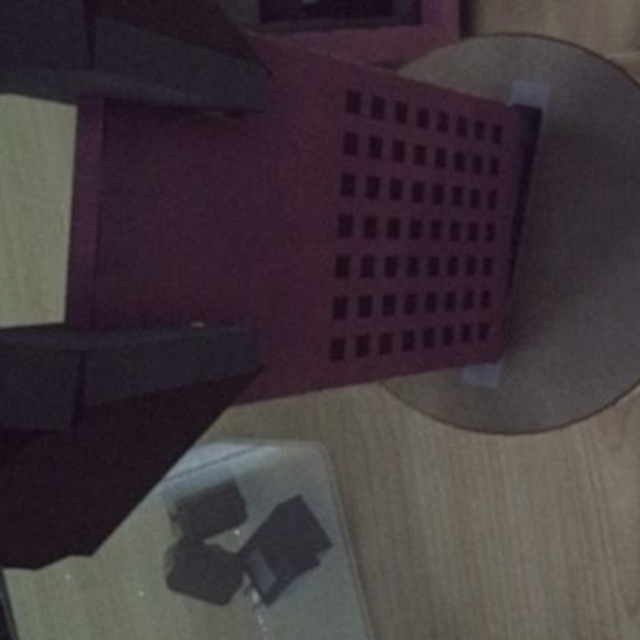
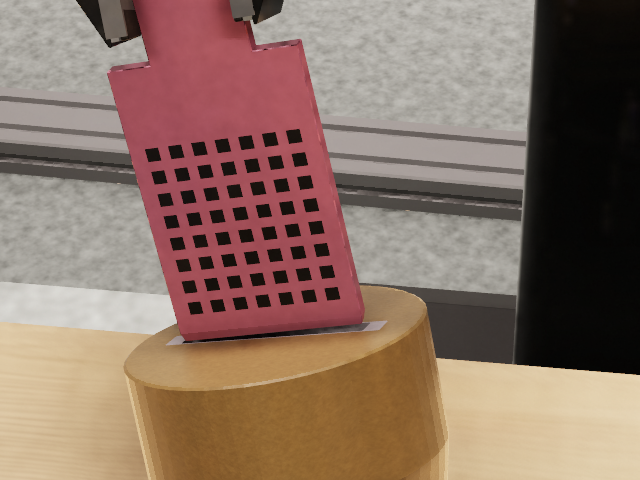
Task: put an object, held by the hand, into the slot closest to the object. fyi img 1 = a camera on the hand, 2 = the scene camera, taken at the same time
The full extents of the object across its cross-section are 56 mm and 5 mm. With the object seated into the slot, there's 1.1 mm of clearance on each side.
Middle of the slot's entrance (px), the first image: [505, 234]
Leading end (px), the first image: [504, 233]
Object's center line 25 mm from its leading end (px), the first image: [444, 230]
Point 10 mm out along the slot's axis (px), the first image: [490, 233]
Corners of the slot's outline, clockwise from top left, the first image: [512, 102], [543, 107], [498, 365], [467, 359]
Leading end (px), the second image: [273, 330]
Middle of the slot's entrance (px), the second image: [274, 333]
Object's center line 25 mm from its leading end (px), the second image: [254, 254]
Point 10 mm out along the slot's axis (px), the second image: [267, 300]
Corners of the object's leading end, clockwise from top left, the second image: [189, 335], [364, 318], [361, 324], [185, 342]
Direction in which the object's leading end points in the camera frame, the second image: [0.22, 0.90, 0.38]
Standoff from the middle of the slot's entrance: 1 mm
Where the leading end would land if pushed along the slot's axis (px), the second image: [274, 333]
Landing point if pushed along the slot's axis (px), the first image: [506, 233]
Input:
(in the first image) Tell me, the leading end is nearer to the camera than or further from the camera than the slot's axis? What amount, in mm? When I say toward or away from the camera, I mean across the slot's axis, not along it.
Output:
0 mm
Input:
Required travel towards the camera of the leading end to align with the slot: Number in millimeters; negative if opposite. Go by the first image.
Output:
0
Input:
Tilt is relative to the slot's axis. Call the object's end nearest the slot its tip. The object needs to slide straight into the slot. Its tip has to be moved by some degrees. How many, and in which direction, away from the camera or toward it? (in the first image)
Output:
10 degrees, away from the camera.
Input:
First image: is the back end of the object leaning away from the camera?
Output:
yes
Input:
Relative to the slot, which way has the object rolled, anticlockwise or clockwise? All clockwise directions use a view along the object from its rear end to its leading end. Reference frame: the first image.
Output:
Anticlockwise
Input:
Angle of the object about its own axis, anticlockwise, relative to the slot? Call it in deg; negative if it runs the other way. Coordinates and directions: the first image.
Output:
6
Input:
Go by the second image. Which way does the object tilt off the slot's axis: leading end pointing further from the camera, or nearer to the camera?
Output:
Further
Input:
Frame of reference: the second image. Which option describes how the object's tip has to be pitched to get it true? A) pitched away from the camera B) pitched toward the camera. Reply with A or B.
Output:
B
